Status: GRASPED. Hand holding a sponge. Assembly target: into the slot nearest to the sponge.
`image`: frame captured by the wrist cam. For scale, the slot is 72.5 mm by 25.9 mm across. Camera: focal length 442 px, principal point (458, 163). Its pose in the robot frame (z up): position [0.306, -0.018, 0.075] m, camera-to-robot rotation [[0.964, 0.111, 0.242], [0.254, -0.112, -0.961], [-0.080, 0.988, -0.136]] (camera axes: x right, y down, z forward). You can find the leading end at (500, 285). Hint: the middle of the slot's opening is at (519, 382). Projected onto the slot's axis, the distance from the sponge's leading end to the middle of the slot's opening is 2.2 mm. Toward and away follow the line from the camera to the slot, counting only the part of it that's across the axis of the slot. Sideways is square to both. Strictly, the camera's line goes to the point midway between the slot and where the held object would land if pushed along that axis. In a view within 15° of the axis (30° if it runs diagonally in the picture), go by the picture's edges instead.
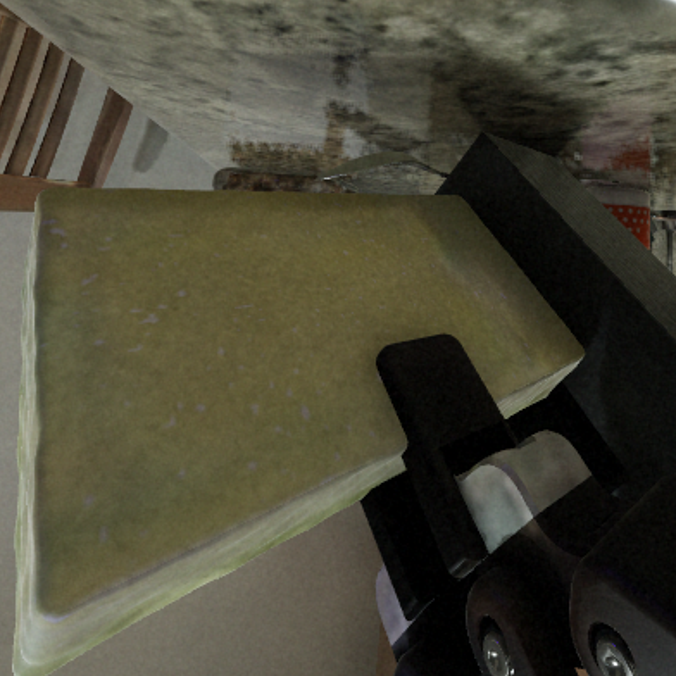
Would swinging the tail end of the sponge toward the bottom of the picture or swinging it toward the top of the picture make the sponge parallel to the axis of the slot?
Up
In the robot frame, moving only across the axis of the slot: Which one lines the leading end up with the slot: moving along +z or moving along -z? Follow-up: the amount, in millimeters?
29.4 mm +z
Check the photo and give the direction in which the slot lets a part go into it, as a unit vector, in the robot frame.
[0.81, -0.59, 0.00]
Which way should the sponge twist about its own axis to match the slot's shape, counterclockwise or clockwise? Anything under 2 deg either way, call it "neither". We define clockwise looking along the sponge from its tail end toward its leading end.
neither
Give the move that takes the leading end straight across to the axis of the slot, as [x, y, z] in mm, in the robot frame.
[4.9, 6.7, 29.4]
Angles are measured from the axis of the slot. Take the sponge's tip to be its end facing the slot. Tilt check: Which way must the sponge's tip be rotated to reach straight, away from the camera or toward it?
The tip must be rotated 5° away from the camera.
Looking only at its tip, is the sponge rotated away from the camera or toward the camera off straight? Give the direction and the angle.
Toward the camera, 5°
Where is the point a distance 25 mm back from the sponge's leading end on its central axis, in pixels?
(448, 296)
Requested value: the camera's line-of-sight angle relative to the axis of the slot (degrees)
35
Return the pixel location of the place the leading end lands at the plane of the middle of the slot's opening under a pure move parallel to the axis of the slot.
(504, 284)
